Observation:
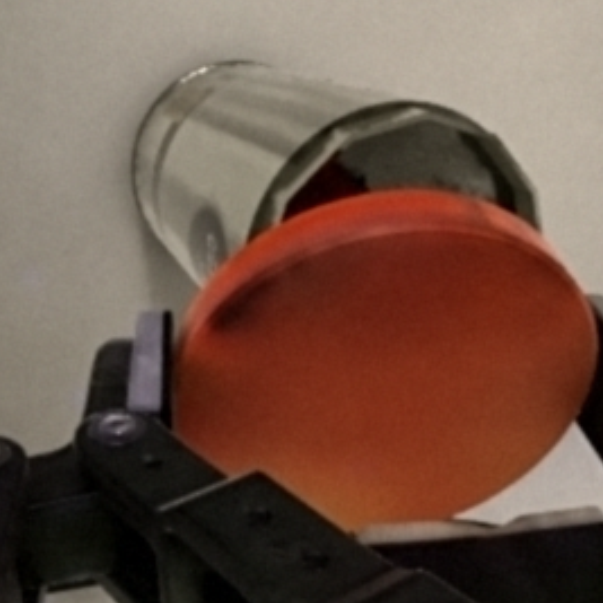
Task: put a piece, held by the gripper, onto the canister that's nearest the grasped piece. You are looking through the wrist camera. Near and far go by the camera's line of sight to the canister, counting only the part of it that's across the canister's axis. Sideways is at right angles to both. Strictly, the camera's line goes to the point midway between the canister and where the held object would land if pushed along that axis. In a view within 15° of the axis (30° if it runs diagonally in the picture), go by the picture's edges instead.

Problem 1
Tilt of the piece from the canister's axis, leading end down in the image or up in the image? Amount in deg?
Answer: 23 deg up
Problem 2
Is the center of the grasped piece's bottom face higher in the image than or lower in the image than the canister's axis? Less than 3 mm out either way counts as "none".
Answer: Lower
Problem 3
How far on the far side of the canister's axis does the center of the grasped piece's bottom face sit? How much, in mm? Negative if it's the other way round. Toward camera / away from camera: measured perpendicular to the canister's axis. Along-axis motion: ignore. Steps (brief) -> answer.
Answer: Leading end at [381, 369], canister at [416, 276]
Gap along the axis ≈ 24.5 mm
Pushed straight on, it lands at [328, 323]
Its miss has a component of 43.4 px closer to the camera
Scale that way ≈ 4.0 px/mm
Offset = 43.4 / 4.0 = 10.8 mm
Answer: -10.8
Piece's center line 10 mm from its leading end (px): [391, 408]
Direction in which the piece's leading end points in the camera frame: [-0.03, -0.56, 0.83]
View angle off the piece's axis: 45 deg
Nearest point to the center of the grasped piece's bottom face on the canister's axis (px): [477, 314]
